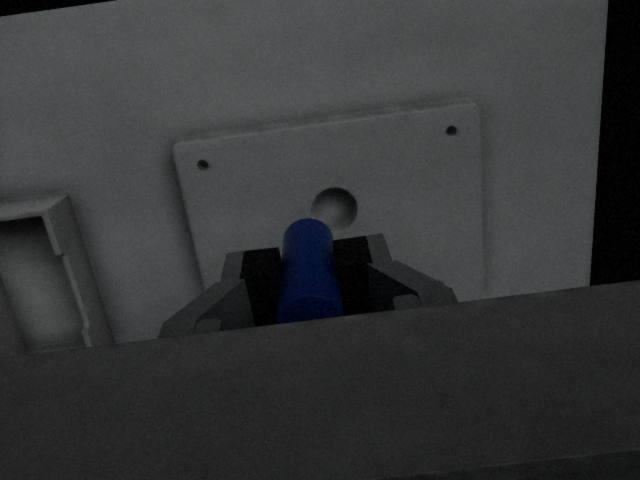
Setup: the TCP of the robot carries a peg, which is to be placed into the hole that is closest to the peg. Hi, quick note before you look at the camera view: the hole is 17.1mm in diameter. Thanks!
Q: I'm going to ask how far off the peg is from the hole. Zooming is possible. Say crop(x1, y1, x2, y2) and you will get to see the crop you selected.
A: crop(190, 180, 410, 400)
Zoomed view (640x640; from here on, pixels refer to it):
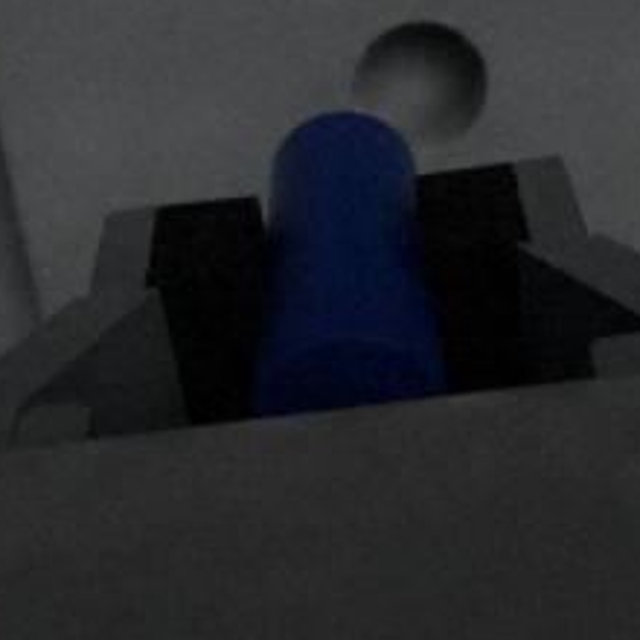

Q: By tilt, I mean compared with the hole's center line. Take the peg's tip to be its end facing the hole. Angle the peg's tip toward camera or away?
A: away

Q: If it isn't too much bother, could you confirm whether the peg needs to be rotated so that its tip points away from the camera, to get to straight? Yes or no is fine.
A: Yes

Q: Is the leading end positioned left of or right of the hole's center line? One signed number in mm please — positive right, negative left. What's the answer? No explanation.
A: -10.5

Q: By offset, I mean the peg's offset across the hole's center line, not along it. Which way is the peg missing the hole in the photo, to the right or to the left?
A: It's missing it to the left.

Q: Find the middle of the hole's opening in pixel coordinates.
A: (420, 87)

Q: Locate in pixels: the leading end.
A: (343, 178)

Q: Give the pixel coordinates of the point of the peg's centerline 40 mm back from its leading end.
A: (349, 364)

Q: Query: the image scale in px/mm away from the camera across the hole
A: 7.3

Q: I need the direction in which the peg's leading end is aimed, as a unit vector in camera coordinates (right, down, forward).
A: [-0.03, -0.40, 0.91]

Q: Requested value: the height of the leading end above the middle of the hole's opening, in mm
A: 30.9 mm

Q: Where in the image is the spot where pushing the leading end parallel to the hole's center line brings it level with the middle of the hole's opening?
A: (338, 89)

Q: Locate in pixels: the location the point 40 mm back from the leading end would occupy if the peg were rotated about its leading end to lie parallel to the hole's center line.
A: (353, 347)
